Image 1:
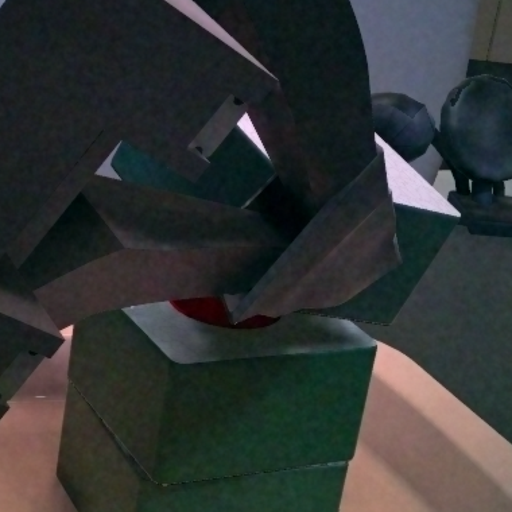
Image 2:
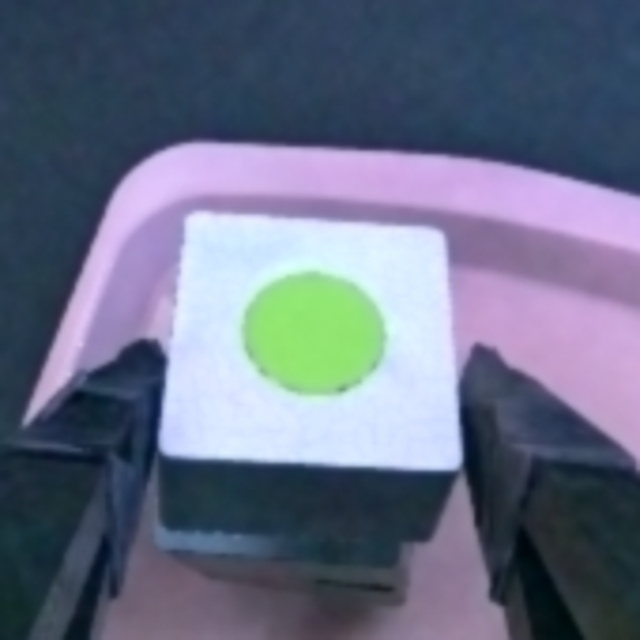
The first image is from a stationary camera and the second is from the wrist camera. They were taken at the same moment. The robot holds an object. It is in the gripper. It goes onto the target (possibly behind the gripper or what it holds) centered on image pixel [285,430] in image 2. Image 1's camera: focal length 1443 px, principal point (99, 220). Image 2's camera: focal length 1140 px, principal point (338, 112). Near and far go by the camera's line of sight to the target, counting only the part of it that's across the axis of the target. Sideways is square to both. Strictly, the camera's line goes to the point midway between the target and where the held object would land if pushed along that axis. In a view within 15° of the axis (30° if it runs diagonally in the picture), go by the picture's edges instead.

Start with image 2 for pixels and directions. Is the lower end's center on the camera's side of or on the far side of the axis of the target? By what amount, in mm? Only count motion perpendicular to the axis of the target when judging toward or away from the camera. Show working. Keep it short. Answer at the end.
Image 2: lower end at (301, 413), target at (285, 430)
Image 1: lower end at (248, 245), target at (225, 301)
Let g be the gap along the axis, d the offset away from image 2's camera, and s the offset to the right in image 2
s ≈ 3.2 mm
In image 2 it looks 0.7 mm out along the axis: 0.29 g + 0.96 d - 0.03 s = 0.7
In image 1 it looks 9.3 mm out along the axis: 0.92 g + 0.37 d - 0.14 s = 9.3
Solving: g = 11.7 mm, d = -2.7 mm
Answer: Camera's side, 2.7 mm

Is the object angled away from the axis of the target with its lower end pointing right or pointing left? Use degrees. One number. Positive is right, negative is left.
-18

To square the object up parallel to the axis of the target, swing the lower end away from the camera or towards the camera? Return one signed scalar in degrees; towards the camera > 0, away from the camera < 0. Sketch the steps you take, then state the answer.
Lower end at (301, 413)
20 mm back along its center line: (313, 336)
If it were straight, that would be at (277, 371)
The difference has a component of 13.3 px away from the camera
At about 7.4 px/mm, that's 13.3 / 7.4 = 1.8 mm
Its rear end leans asin(1.8 / 20) = 5° that way, so its lower end points towards the camera
Answer: -5

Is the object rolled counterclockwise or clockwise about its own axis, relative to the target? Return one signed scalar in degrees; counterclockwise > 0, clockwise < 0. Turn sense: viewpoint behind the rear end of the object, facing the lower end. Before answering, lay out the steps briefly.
Across its lower end, its midline runs from (171, 405) to (428, 420)
Matched to the target, that would run from (173, 395) to (428, 430)
So it's rolled about 5° counterclockwise
Answer: 5

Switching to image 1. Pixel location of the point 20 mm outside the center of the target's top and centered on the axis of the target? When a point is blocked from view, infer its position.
(244, 186)

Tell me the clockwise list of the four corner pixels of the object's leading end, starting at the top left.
(104, 162), (275, 198), (394, 329), (213, 302)

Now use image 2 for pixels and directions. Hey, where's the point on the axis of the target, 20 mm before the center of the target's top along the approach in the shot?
(261, 393)

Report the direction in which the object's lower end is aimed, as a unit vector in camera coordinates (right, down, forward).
[-0.11, 0.69, 0.72]

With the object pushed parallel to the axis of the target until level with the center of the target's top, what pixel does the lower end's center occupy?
(312, 433)

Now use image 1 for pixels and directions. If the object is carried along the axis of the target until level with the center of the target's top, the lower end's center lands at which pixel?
(236, 312)
